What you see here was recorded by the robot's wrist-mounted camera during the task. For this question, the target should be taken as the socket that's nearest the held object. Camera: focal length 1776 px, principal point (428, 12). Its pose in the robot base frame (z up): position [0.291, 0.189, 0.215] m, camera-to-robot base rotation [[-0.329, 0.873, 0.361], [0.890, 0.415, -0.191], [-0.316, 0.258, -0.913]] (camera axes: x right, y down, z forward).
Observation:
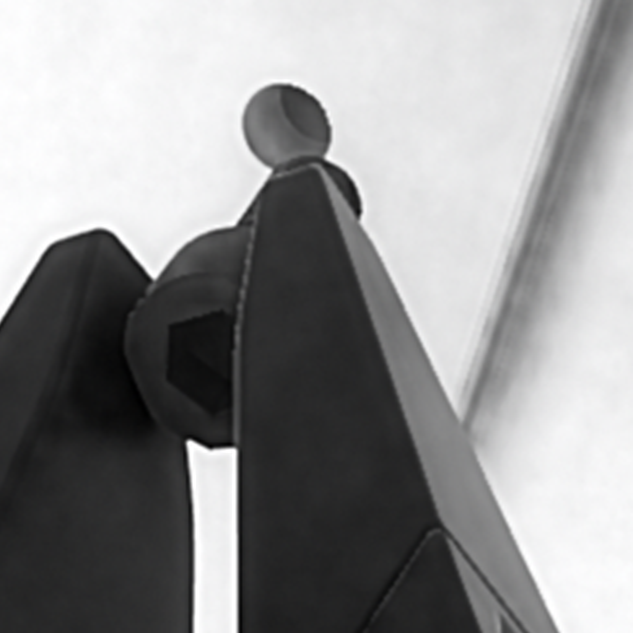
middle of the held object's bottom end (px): (312, 202)
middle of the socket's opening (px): (286, 129)
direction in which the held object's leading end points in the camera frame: [0.15, -0.26, 0.95]
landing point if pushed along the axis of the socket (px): (405, 114)

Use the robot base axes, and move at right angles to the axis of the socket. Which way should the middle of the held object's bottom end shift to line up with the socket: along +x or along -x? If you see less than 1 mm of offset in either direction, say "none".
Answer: +x

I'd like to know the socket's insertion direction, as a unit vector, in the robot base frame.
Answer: [0.00, 0.00, -1.00]

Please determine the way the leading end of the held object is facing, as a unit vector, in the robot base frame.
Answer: [0.06, -0.16, -0.99]

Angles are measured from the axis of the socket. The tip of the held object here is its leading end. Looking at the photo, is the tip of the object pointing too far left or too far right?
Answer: It's pointing too far left.

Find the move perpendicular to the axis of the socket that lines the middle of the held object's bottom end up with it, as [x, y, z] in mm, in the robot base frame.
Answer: [6.7, -10.1, 0.0]

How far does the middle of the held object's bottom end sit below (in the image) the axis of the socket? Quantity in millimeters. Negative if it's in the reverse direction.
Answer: -2.8

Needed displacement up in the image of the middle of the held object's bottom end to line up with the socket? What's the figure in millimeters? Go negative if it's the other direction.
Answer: -2.8

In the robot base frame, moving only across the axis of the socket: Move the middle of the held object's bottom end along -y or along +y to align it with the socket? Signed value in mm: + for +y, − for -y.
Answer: -10.1
